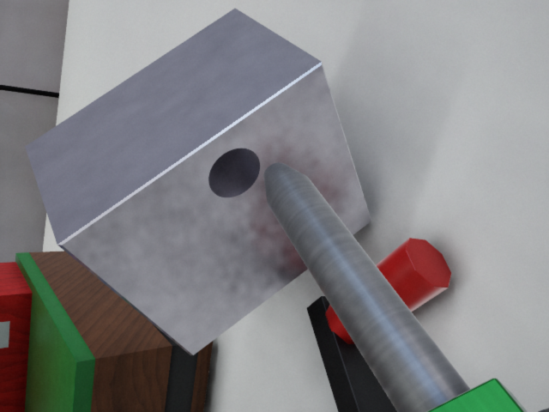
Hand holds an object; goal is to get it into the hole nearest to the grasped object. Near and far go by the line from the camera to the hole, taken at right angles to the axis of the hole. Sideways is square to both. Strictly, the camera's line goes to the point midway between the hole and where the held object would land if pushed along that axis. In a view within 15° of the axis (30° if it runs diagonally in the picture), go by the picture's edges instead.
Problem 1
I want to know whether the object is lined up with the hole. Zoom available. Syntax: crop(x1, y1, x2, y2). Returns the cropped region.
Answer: crop(120, 10, 380, 270)
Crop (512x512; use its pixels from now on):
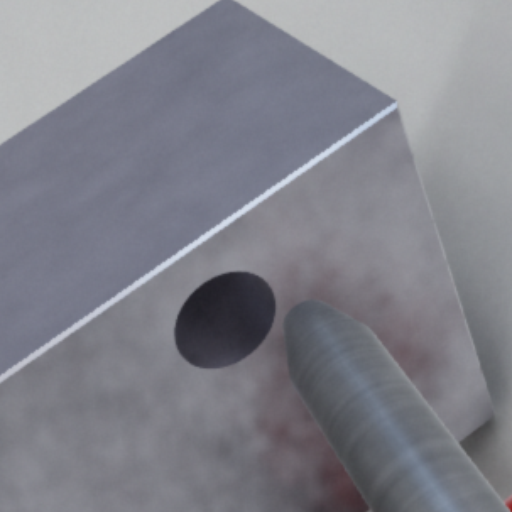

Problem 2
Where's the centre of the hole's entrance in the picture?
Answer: (226, 321)

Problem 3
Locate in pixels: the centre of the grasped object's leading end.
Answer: (305, 319)

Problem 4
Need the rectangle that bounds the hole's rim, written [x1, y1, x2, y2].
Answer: [174, 271, 275, 368]

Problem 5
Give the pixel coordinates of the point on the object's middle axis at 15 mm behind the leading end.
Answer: (382, 429)

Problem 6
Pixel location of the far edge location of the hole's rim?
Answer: (254, 350)

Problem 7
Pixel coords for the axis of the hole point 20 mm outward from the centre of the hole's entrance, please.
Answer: (332, 442)

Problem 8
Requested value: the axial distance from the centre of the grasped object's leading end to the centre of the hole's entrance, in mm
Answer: 10.3

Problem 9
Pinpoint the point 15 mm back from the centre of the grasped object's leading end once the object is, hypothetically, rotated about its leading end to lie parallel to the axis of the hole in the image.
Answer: (402, 417)

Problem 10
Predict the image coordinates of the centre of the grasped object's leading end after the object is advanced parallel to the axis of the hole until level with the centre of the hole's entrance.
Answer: (251, 264)

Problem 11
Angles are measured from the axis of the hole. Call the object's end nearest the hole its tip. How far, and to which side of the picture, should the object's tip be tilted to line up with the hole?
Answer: 7° to the left

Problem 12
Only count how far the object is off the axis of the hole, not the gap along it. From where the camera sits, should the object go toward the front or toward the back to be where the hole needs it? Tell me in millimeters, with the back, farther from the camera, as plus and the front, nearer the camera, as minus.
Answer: +3.1 mm

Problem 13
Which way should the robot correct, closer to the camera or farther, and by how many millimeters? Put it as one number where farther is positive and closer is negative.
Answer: +3.1 mm
